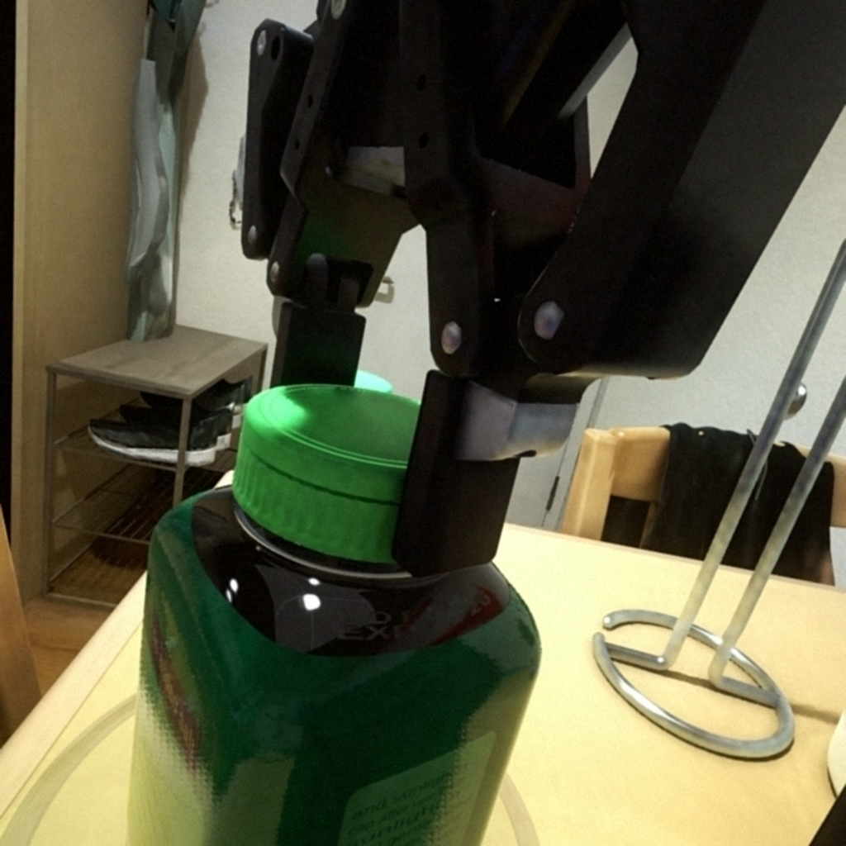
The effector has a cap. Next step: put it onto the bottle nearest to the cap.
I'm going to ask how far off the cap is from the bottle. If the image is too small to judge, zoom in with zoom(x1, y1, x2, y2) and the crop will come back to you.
zoom(180, 280, 590, 690)
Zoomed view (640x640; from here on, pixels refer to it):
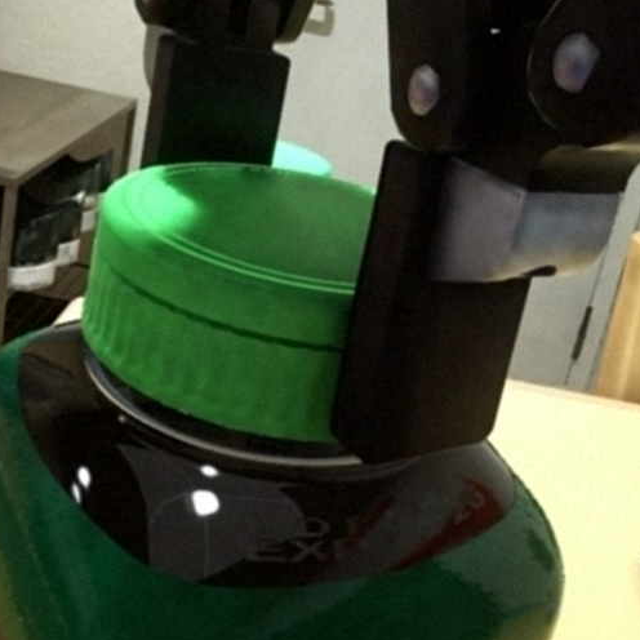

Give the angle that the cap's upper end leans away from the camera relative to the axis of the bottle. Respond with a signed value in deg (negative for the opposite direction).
0

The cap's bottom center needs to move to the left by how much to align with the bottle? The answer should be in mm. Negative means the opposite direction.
0.9

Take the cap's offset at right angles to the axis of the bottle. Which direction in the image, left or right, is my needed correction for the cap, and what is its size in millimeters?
Left, 0.9 mm
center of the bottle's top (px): [275, 344]
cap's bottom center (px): [284, 335]
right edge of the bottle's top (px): [456, 379]
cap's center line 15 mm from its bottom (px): [302, 242]
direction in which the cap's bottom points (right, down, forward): [-0.21, 0.93, 0.29]
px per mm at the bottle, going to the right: 6.6
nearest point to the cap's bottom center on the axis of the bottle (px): [277, 335]
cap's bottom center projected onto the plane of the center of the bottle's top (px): [282, 344]
